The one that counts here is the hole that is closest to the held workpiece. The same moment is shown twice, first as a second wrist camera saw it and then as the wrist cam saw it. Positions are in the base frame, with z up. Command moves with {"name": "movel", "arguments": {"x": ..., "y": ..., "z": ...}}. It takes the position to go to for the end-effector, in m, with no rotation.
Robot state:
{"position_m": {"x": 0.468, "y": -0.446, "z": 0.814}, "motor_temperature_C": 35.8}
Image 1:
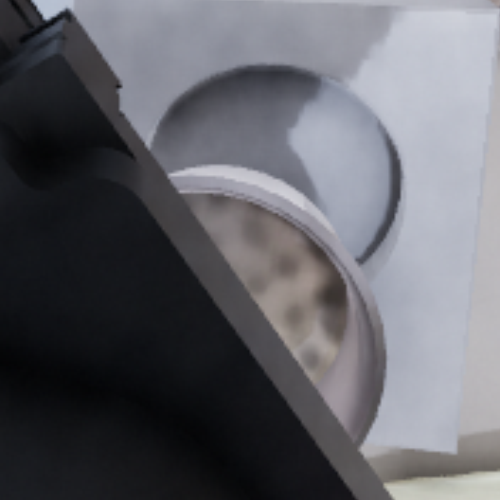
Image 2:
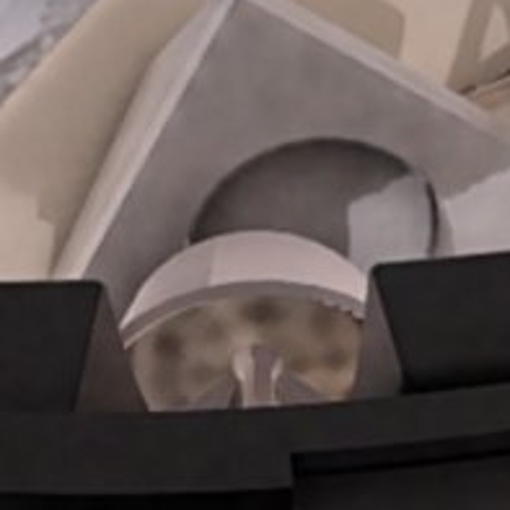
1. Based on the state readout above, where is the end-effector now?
{"x": 0.468, "y": -0.446, "z": 0.814}
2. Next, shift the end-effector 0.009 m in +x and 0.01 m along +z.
{"name": "movel", "arguments": {"x": 0.477, "y": -0.446, "z": 0.824}}
